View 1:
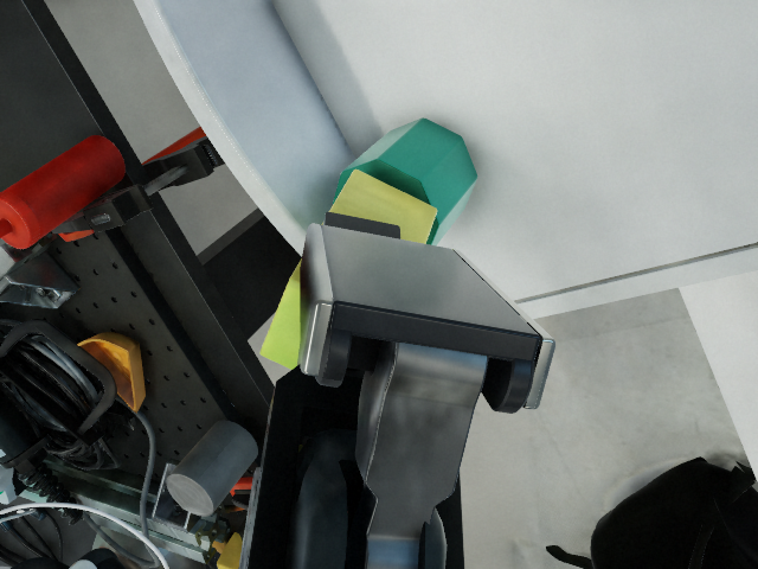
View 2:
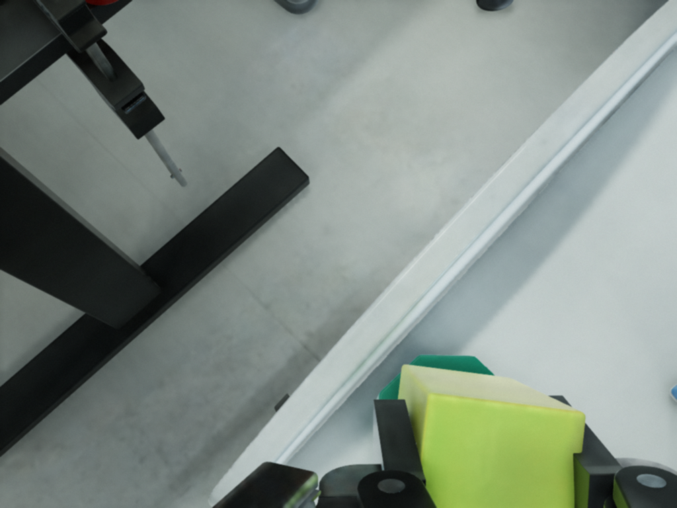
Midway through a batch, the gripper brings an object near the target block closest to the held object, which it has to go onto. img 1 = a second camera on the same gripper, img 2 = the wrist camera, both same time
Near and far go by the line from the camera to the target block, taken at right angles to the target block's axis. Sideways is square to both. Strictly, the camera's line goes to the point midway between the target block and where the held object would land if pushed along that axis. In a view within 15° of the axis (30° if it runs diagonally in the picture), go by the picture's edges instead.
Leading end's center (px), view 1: (379, 223)
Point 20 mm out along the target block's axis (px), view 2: (458, 421)
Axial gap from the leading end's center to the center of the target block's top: 4.4 mm
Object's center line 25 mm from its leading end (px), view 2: (466, 443)
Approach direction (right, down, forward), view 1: [0.42, -0.51, 0.75]
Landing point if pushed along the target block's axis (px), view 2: (448, 425)
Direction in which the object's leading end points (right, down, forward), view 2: [0.00, 0.06, 1.00]
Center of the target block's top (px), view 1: (384, 217)
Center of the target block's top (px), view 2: (448, 424)
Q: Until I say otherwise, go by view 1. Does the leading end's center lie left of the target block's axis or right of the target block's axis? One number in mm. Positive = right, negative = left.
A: 0.3
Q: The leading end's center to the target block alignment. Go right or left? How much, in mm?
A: 0.3 mm left
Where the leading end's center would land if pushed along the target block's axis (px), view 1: (385, 217)
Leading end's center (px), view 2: (450, 425)
